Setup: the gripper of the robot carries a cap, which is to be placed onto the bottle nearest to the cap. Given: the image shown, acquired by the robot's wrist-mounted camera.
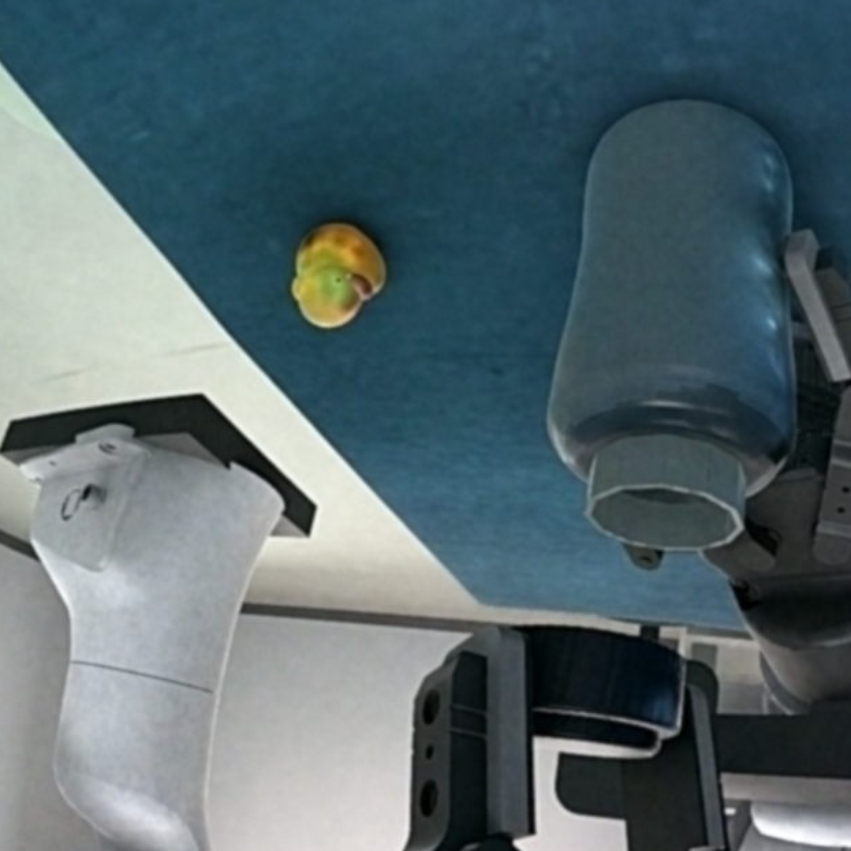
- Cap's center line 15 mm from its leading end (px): x=575, y=722
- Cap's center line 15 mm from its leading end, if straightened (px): x=576, y=722
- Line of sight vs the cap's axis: 77°
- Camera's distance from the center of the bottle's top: 15.3 cm
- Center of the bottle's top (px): x=663, y=520
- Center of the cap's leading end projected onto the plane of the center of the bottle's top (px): x=603, y=508
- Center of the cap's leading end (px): x=585, y=650
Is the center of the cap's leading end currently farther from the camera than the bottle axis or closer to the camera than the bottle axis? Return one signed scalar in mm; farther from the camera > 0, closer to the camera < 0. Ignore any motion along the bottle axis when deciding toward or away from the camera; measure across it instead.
-3.1
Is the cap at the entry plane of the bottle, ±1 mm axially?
No
